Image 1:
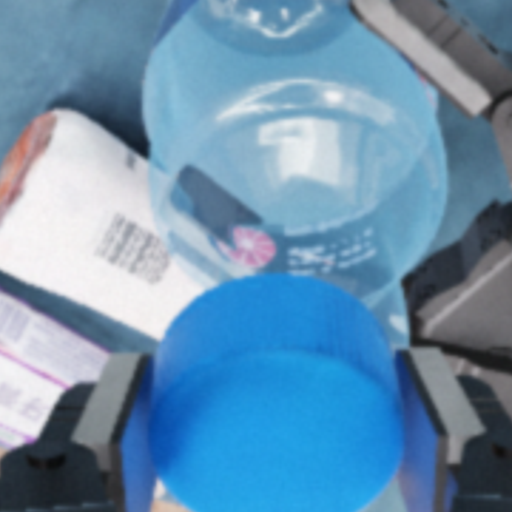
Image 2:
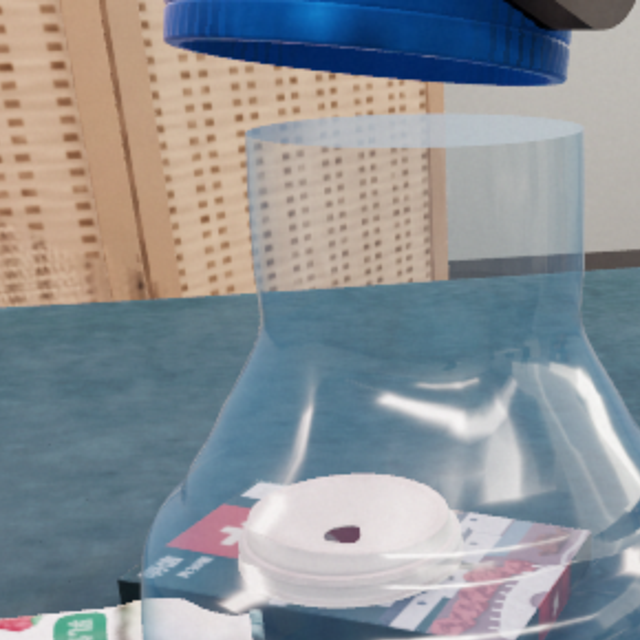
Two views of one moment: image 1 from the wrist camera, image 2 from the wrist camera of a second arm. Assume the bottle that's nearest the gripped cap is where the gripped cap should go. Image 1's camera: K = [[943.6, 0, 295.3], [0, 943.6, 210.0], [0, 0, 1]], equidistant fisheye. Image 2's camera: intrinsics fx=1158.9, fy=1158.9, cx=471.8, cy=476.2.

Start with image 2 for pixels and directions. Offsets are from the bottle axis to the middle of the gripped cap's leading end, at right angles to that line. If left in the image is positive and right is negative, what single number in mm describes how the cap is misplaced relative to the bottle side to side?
+4.5 mm

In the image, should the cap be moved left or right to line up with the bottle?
Right

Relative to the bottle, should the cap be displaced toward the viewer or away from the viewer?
Toward the viewer

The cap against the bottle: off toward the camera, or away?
away

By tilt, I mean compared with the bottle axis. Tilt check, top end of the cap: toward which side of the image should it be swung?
Left

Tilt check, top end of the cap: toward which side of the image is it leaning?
Right

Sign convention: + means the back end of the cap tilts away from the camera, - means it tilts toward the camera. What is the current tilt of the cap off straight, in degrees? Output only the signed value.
+7

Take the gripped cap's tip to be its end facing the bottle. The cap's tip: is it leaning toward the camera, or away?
toward

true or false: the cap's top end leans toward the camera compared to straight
false
